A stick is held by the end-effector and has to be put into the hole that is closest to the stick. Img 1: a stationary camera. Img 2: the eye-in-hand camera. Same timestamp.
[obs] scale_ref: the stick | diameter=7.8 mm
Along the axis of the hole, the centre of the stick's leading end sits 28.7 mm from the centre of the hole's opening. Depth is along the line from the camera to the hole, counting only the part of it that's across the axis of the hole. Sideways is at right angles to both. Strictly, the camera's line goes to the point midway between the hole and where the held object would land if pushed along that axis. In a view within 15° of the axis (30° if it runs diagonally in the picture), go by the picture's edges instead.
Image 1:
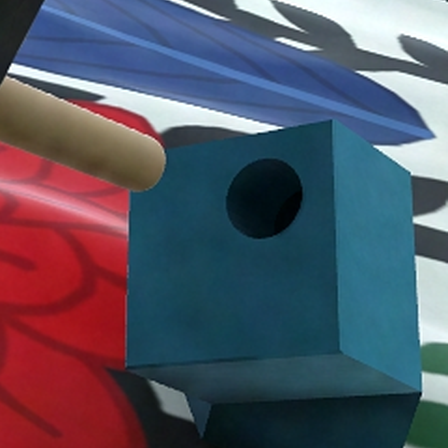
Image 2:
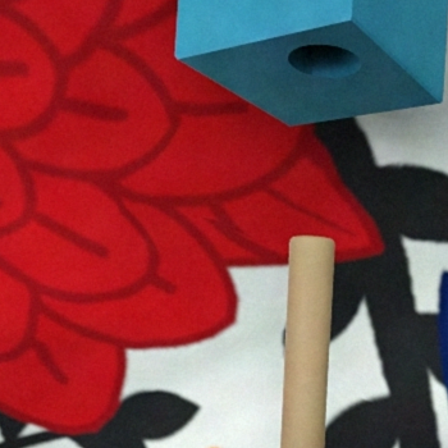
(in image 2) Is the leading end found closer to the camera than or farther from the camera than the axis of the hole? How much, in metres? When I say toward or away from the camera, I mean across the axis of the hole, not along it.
Farther, 0.0044 m
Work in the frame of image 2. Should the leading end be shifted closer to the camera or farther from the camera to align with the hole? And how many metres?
Closer, 0.0044 m
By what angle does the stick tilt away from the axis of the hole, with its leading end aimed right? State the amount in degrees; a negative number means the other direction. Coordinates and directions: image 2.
-1
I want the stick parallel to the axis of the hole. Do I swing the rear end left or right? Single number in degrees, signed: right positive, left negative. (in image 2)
-1
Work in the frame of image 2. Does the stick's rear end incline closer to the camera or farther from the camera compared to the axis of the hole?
Farther
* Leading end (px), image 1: (143, 164)
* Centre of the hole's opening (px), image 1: (263, 198)
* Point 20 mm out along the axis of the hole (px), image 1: (193, 156)
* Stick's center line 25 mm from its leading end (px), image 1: (29, 119)
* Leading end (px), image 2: (312, 238)
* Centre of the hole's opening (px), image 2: (324, 61)
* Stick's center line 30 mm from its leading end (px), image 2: (304, 410)
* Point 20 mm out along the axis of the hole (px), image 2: (317, 181)
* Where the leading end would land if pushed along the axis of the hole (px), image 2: (323, 72)
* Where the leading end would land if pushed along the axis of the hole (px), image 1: (248, 223)
